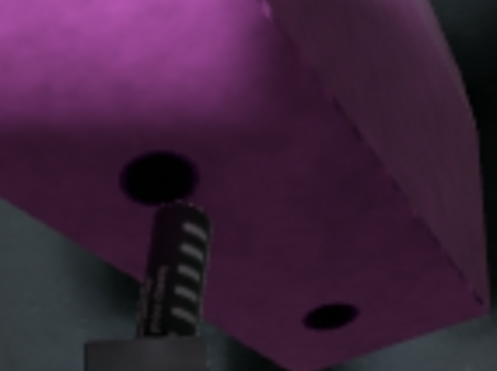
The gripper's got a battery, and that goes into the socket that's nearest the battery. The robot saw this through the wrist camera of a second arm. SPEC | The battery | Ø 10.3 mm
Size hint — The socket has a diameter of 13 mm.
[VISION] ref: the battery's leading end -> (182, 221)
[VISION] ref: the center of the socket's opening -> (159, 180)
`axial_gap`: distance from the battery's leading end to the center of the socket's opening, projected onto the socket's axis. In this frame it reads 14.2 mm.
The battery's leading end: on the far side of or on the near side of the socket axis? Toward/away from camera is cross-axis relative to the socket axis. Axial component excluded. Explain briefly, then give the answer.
Leading end at (182, 221), socket at (159, 180)
Gap along the axis ≈ 14.2 mm
Pushed straight in, it lands at (178, 139)
Its miss has a component of 39.5 px to the near side
Scale that way ≈ 4.16 px/mm
Offset = 39.5 / 4.16 = 9.5 mm
Answer: Near side

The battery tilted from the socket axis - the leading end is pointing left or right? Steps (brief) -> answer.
Leading end at (182, 221)
10 mm back along its center line: (174, 278)
If it were straight, that would be at (184, 279)
The difference has a component of 10.7 px left
At about 6.03 px/mm, that's 10.7 / 6.03 = 1.8 mm
Its back end leans asin(1.8 / 10) = 10° that way, so its leading end points right
Answer: Right
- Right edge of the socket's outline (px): (195, 178)
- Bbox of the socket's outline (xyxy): [123, 154, 194, 204]
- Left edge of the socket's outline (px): (123, 183)
